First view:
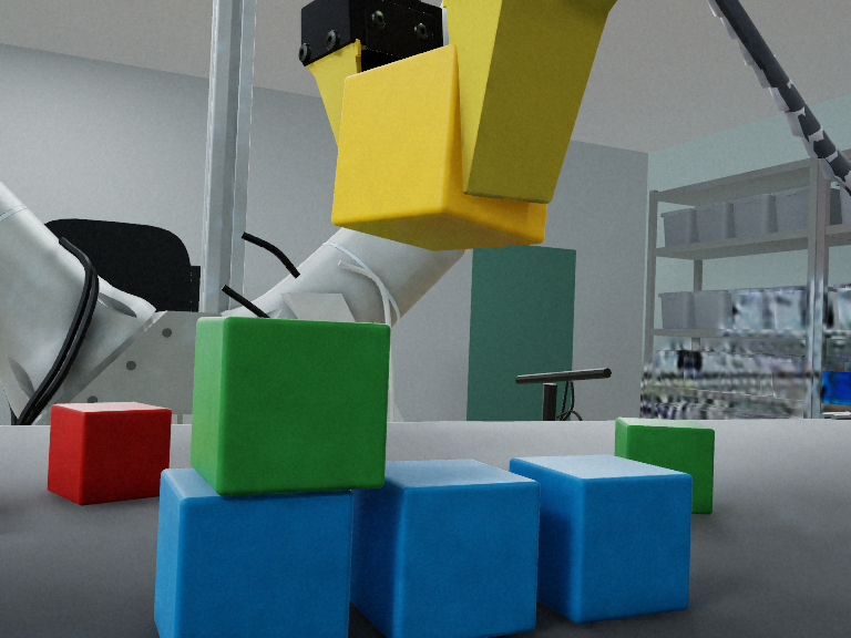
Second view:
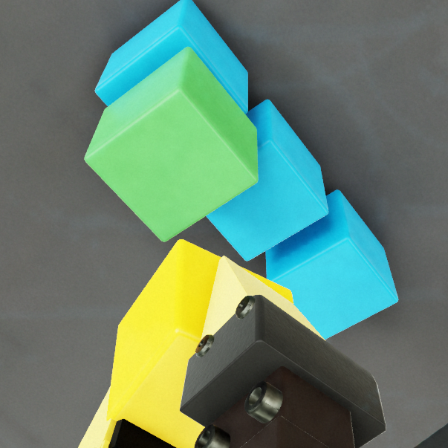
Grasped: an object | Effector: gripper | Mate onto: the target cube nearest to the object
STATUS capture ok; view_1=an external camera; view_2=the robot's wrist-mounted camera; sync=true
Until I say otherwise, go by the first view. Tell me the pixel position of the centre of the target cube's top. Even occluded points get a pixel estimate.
[442, 471]
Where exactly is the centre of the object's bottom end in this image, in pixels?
[437, 234]
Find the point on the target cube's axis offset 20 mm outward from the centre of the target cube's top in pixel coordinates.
[446, 375]
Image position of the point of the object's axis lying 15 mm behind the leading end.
[444, 159]
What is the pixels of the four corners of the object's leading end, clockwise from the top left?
[328, 225], [442, 211], [546, 244], [434, 252]
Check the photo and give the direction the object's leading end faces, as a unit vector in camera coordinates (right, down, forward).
[-0.09, 0.99, -0.08]
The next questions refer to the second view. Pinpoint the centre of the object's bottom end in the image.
[203, 307]
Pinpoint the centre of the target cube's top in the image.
[258, 204]
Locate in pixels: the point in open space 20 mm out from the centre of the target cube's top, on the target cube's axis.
[259, 243]
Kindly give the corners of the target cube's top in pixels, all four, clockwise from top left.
[184, 194], [271, 137], [331, 214], [246, 264]
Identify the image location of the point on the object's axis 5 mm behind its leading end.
[203, 321]
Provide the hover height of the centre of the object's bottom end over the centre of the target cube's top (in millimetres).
48
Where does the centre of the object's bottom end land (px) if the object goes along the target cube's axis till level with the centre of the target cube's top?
[212, 203]
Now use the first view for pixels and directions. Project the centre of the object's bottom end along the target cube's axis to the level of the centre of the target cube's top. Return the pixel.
[428, 482]
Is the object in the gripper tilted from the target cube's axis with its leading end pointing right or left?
Left
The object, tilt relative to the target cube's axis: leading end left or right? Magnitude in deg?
3 degrees left
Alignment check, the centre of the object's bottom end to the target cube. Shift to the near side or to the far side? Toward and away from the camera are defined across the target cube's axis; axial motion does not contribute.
Far side
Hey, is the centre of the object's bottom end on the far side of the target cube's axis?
No
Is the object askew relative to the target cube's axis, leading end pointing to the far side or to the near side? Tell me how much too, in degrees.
3 degrees to the near side
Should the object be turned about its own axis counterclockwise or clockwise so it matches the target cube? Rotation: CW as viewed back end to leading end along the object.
Clockwise
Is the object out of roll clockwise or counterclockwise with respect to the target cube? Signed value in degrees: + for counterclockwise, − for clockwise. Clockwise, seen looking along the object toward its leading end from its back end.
+22
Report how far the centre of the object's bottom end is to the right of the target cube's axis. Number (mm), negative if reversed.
-3
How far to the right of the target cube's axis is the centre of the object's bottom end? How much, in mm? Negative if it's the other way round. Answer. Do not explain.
-3
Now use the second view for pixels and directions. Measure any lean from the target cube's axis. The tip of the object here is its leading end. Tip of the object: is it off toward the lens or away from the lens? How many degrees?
Toward the lens, 2°
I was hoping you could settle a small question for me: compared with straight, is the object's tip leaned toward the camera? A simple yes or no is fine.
Yes
